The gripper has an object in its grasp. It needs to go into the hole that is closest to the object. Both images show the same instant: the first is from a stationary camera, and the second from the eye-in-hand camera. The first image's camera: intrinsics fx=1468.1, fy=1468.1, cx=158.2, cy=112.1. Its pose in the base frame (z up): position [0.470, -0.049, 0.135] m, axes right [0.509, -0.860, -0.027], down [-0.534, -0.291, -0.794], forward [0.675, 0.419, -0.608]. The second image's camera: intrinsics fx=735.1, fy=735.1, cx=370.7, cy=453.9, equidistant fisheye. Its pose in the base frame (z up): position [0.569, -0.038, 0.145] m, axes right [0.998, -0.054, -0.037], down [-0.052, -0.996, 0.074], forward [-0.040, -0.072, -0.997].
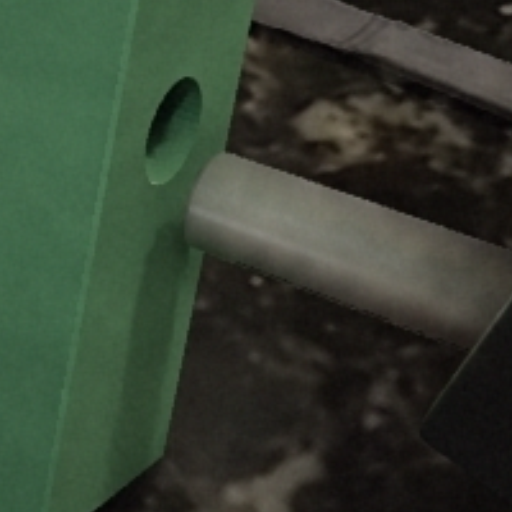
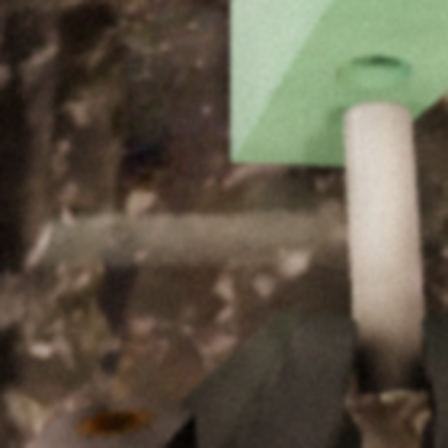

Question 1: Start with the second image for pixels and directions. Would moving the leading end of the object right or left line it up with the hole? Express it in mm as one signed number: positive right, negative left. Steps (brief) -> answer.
Leading end at (377, 111), hole at (373, 72)
Gap along the axis ≈ 3.2 mm
Pushed straight in, it lands at (376, 92)
Its miss has a component of 1.1 px right
Scale that way ≈ 6.73 px/mm
Offset = 1.1 / 6.73 = 0.2 mm
Final answer: -0.2
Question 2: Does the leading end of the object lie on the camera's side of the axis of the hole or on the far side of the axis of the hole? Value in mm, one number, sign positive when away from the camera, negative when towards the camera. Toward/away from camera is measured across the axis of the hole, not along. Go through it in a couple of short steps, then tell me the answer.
The second image: leading end at (377, 111), hole at (373, 72)
The first image: leading end at (203, 197), hole at (173, 131)
Let g be the gap along the axis, d the offset away from the second image's camera, and s the offset to the right in the second image
s ≈ 0.2 mm
In the second image it looks 6.1 mm out along the axis: 0.9 g + 0.43 d = 6.1
In the first image it looks 5.4 mm across the axis (down is positive): 0.74 d - 0.67 s = 5.4
Solving: g = 3.2 mm, d = 7.5 mm
Final answer: 7.5
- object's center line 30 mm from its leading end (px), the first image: (484, 299)
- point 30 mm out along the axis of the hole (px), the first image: (459, 229)
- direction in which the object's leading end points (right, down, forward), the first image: [-0.86, -0.29, 0.42]
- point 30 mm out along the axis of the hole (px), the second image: (385, 270)
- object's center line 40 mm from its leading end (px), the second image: (391, 369)
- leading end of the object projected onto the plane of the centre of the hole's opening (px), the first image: (176, 187)
